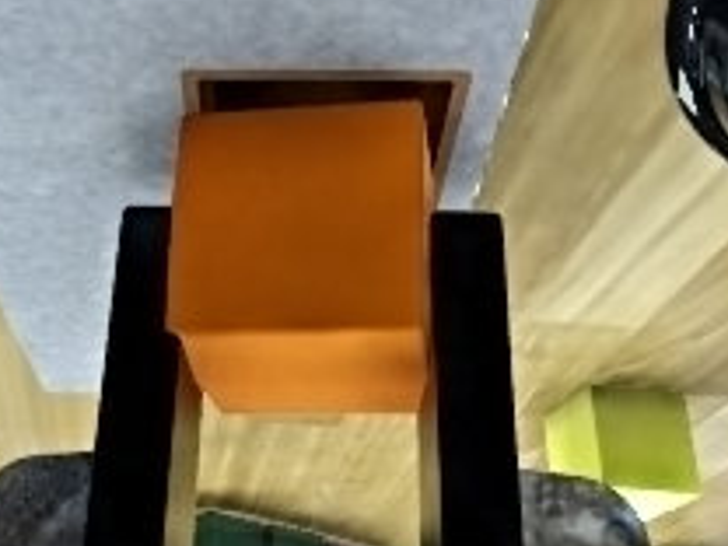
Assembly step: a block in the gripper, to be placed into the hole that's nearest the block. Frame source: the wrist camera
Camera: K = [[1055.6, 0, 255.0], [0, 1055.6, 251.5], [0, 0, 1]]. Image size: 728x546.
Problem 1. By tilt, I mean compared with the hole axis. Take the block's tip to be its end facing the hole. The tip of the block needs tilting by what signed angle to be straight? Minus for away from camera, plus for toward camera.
-3°
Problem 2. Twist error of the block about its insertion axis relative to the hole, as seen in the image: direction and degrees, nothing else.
counterclockwise 11°
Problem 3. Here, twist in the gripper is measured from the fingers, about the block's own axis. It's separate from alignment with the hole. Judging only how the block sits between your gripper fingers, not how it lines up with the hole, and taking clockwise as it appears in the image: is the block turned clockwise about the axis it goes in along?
No
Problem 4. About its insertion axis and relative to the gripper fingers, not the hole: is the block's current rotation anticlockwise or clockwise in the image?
anticlockwise
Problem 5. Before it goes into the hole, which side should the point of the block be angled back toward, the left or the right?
It should be angled back toward the left.
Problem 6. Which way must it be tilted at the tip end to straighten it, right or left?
left
